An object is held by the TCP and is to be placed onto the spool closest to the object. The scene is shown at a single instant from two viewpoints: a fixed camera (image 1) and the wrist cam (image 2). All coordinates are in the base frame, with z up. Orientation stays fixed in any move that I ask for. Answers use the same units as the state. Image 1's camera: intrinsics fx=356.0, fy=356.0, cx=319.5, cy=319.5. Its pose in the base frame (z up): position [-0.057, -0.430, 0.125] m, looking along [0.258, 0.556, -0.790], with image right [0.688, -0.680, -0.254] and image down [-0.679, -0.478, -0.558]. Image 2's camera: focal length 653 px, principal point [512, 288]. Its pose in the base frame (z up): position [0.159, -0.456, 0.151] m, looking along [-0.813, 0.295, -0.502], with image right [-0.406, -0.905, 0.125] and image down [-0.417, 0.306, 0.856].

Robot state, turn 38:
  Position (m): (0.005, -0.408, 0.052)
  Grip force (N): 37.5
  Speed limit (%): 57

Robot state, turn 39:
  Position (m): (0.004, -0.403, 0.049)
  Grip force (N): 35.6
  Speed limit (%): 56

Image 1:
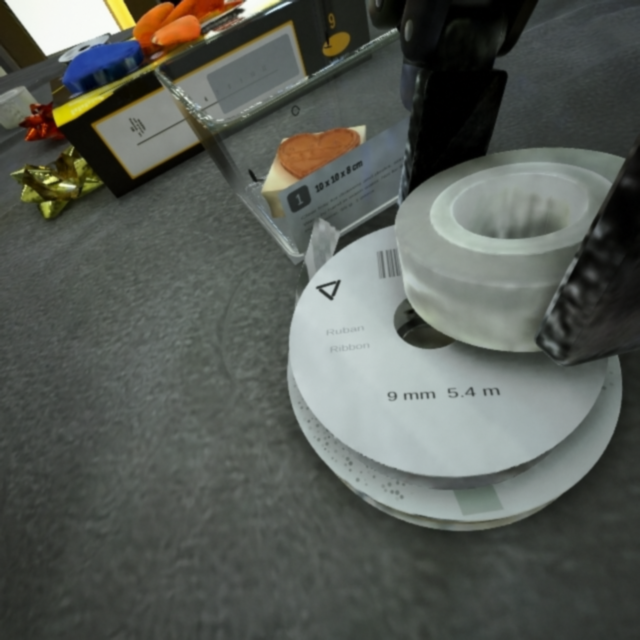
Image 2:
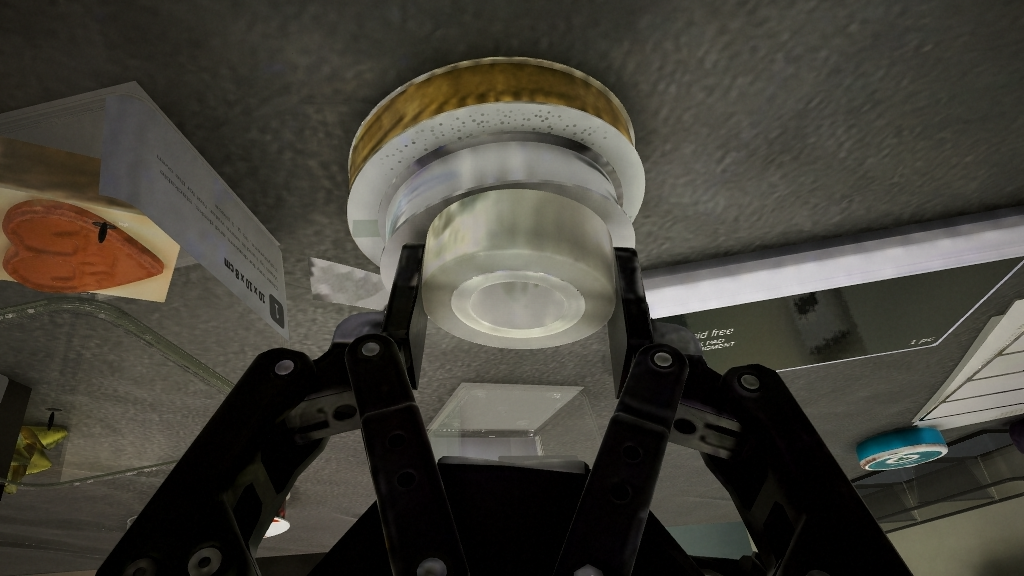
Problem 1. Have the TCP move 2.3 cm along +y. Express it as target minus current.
(0.000, 0.023, 0.000)
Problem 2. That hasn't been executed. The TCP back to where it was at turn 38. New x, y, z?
(0.005, -0.408, 0.052)
